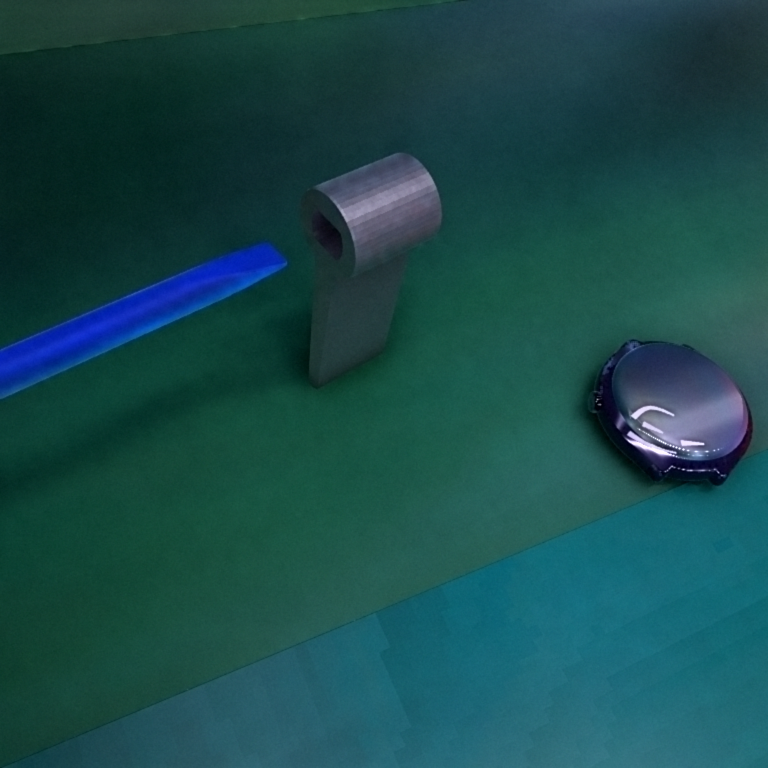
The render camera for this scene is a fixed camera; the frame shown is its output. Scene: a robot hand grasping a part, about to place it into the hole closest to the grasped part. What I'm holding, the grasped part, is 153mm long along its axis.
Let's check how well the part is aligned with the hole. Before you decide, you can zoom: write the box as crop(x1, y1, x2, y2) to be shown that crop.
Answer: crop(170, 140, 370, 340)
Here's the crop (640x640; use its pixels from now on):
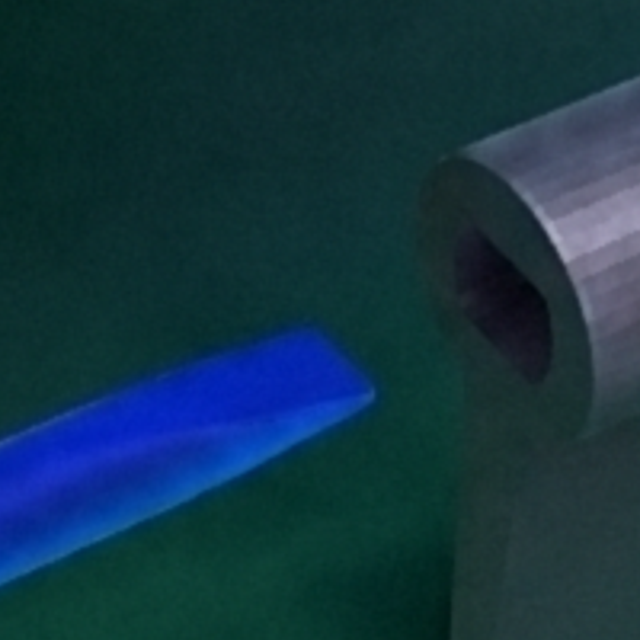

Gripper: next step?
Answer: It's lined up and straight, so slide it straight in.
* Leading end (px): (345, 362)
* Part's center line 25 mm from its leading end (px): (26, 502)
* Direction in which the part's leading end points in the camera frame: [0.78, -0.44, 0.45]
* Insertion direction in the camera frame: [0.78, -0.45, 0.44]
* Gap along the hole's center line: 13 mm
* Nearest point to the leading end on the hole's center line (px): (350, 371)
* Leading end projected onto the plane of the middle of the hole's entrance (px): (497, 295)
